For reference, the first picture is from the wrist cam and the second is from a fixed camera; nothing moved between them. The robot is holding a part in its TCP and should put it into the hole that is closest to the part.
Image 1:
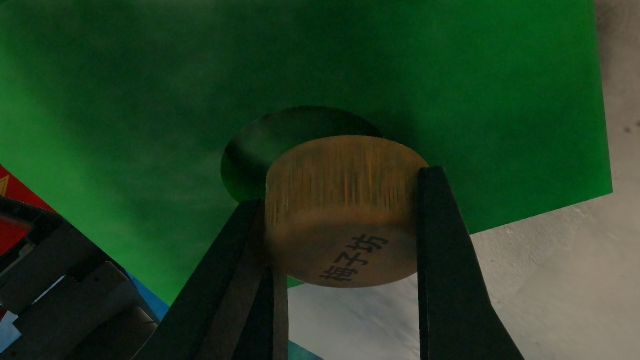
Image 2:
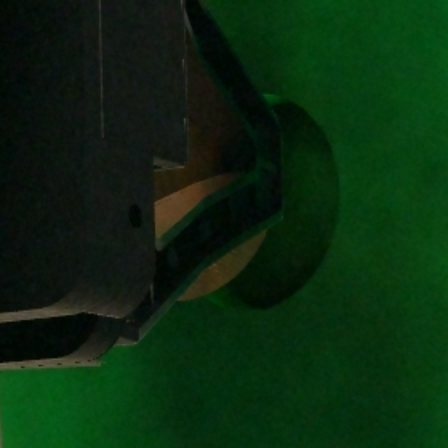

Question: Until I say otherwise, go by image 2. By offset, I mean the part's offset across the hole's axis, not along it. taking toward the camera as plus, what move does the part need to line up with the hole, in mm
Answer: +7.4 mm

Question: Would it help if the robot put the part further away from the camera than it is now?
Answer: No

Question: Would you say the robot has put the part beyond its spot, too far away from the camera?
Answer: Yes

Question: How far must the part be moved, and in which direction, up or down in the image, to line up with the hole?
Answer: 1.5 mm up

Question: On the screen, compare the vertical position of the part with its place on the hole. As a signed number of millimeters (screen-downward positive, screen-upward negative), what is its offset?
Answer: +1.5 mm

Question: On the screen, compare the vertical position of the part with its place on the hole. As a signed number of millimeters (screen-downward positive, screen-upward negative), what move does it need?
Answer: -1.5 mm

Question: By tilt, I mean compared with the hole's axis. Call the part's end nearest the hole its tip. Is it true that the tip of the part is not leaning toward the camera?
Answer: Yes

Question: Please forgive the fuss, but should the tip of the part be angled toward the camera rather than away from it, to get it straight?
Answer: Yes

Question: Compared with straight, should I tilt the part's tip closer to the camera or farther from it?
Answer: Closer to the camera.

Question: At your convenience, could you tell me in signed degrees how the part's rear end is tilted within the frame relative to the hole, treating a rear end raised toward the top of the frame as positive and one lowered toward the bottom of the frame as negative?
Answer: +10°

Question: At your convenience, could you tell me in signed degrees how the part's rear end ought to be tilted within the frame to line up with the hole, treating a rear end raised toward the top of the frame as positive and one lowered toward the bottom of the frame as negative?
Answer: -10°
